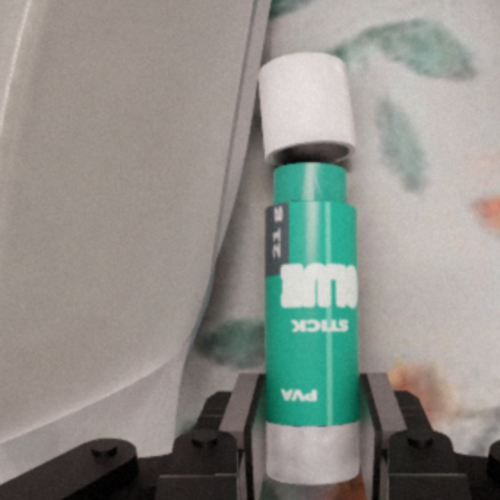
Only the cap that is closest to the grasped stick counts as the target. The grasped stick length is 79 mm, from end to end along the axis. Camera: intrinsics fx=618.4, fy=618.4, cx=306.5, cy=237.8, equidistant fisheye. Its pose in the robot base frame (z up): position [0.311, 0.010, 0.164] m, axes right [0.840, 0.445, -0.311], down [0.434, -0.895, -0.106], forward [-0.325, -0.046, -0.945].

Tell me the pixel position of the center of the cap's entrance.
(311, 155)
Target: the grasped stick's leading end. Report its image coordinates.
(310, 171)
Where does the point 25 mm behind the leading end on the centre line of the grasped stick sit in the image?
(310, 265)
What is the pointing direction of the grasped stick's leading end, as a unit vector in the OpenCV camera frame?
[-0.01, -0.99, 0.15]
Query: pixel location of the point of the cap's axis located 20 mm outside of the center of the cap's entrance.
(319, 229)
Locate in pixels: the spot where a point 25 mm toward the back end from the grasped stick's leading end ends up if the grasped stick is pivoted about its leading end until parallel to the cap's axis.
(320, 265)
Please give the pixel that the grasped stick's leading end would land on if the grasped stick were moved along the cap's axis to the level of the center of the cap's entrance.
(308, 157)
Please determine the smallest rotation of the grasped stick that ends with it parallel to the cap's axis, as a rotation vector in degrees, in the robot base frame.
[2, 1, 5]
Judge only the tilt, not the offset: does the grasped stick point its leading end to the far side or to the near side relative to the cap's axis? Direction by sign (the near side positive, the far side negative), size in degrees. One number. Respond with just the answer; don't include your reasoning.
-1
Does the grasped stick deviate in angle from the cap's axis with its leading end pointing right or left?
Right
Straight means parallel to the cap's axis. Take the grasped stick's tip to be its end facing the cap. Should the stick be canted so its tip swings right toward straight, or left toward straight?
Left
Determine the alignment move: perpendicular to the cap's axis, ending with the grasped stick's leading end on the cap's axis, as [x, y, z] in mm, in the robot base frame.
[1.0, 0.7, 1.6]
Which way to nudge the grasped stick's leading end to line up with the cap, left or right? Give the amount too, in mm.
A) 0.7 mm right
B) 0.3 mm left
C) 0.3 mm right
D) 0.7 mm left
A
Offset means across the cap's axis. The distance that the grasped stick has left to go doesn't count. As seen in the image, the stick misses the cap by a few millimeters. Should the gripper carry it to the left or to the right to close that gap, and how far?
To the right, 0.7 mm
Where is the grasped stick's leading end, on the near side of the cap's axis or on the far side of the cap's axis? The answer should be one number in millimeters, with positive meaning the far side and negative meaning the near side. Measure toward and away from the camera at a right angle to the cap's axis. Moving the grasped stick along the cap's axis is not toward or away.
1.8
